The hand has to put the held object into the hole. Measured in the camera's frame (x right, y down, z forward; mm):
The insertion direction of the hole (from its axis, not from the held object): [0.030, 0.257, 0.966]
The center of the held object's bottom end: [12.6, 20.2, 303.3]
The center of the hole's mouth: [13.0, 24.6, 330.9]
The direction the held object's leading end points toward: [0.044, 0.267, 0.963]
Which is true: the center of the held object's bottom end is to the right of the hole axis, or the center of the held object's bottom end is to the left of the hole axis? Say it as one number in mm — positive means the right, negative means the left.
0.5
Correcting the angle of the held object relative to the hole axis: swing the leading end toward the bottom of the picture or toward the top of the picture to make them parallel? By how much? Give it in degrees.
1 degree up
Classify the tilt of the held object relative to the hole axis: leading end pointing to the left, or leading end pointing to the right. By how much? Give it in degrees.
1 degree right
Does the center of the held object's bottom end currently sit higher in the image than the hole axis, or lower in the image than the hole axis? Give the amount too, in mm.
2.8 mm lower
